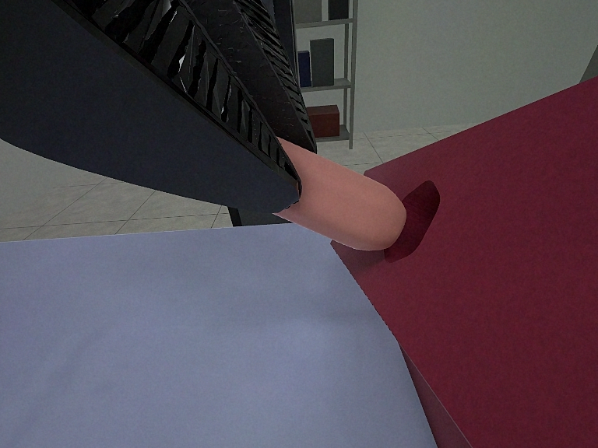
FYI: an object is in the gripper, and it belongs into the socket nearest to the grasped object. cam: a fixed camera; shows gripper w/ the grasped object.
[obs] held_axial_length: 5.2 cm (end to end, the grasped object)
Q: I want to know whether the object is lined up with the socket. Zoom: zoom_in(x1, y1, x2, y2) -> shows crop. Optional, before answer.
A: zoom_in(260, 120, 470, 330)
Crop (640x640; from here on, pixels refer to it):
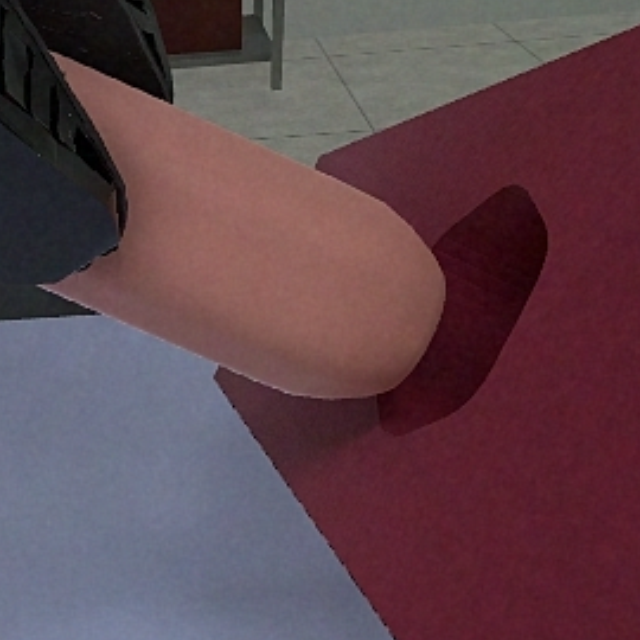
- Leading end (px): [408, 331]
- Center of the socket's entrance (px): [448, 311]
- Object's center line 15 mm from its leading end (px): [269, 269]
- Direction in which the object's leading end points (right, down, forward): [0.92, 0.40, 0.04]
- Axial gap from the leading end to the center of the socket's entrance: 1.8 mm
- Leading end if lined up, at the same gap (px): [431, 303]
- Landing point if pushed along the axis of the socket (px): [424, 339]
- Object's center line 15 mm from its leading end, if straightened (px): [270, 266]
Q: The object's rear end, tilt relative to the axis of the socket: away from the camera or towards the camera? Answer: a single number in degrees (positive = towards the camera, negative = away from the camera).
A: 0
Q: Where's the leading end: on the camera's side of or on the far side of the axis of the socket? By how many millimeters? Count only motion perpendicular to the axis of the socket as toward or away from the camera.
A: 1.9 mm to the far side
